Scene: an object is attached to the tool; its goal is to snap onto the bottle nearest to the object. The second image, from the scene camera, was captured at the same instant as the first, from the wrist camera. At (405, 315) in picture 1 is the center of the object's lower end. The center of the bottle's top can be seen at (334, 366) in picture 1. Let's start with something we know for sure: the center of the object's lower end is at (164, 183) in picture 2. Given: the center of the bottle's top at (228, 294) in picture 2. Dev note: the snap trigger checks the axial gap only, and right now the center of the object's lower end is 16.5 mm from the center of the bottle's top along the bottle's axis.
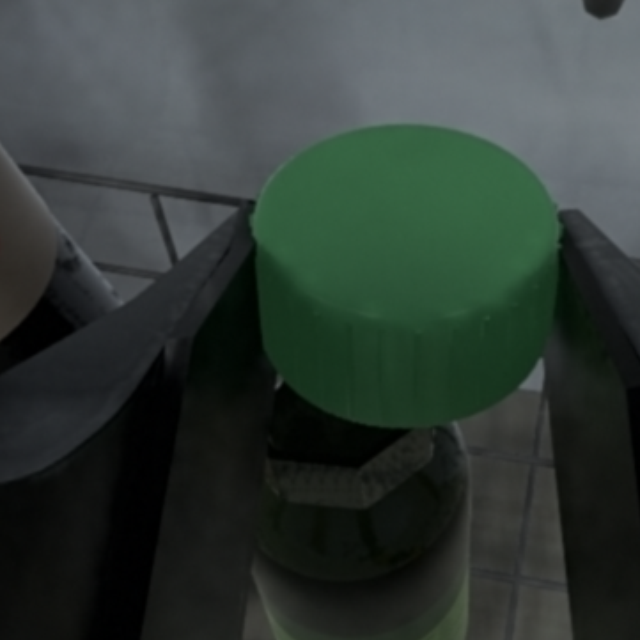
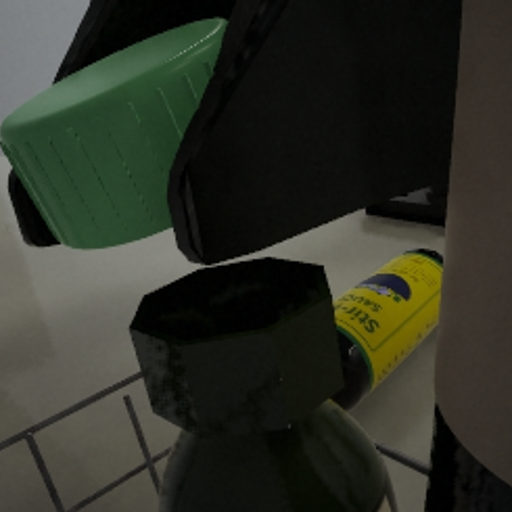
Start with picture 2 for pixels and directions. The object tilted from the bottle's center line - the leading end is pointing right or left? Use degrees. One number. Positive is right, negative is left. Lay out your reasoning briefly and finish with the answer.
Leading end at (164, 183)
10 mm back along its center line: (135, 122)
If it were straight, that would be at (148, 117)
The difference has a component of 13.6 px left
At about 6.86 px/mm, that's 13.6 / 6.86 = 2.0 mm
Its top leans asin(2.0 / 10) = 12° that way, so its leading end points right
Answer: 12
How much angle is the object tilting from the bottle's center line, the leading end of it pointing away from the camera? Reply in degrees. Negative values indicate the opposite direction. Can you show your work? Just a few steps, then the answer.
If it were straight, the object would be seen about 79° from end-on
It's seen about 72° from end-on
Its top leans 79 - 72 = 7° closer to the camera, so its leading end points farther from the camera
Answer: 7
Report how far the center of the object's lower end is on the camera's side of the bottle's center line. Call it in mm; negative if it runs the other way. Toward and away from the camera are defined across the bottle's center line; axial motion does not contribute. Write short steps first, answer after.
Picture 2: leading end at (164, 183), bottle at (228, 294)
Picture 1: leading end at (405, 315), bottle at (334, 366)
Let g be the gap along the axis, d the offset away from picture 2's camera, and s the offset to the right in picture 2
s ≈ -5.9 mm
In picture 2 it looks 18.6 mm out along the axis: 0.93 g + 0.38 d + 0.01 s = 18.6
In picture 1 it looks 4.5 mm out along the axis: 0.48 g - 0.71 d - 0.51 s = 4.5
Solving: g = 16.4 mm, d = 9.0 mm
Answer: -9.0
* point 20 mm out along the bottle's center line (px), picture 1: (320, 290)
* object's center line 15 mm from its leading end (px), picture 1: (406, 226)
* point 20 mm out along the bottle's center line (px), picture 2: (201, 161)
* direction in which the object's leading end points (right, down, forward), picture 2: [0.38, 0.79, 0.49]
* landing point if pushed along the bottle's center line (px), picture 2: (187, 282)
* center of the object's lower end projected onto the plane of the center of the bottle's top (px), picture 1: (409, 376)
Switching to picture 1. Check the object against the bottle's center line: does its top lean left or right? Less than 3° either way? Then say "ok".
right
